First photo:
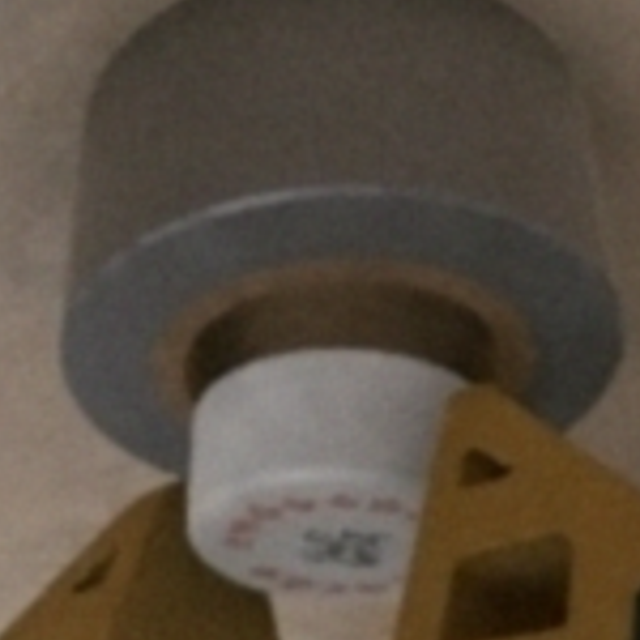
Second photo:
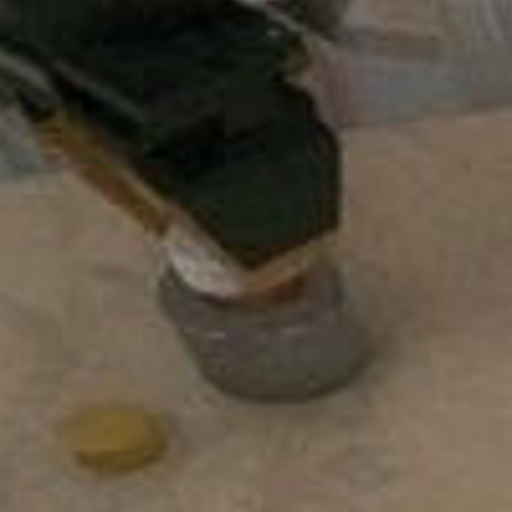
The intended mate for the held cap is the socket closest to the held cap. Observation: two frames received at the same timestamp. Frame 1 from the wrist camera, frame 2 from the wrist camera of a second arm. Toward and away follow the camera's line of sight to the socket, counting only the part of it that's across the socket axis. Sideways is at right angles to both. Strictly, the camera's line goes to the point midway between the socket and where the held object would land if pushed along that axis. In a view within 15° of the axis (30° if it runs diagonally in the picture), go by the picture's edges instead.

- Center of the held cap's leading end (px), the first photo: [346, 430]

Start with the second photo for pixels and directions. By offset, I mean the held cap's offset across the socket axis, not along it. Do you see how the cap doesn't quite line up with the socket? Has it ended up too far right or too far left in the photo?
It's ended up too far left.

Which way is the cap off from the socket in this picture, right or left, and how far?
Left, 4 mm
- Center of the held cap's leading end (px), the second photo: [229, 267]
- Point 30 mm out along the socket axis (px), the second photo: [213, 214]

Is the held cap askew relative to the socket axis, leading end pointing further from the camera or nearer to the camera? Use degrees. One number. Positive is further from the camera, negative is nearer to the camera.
4

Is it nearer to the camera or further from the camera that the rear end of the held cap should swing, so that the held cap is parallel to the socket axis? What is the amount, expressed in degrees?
4 degrees further
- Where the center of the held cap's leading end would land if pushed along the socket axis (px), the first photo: [342, 356]
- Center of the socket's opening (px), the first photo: [344, 375]
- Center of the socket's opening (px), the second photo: [251, 286]
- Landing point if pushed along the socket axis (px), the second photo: [240, 287]
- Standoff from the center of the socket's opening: 9 mm
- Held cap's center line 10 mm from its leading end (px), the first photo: [343, 521]
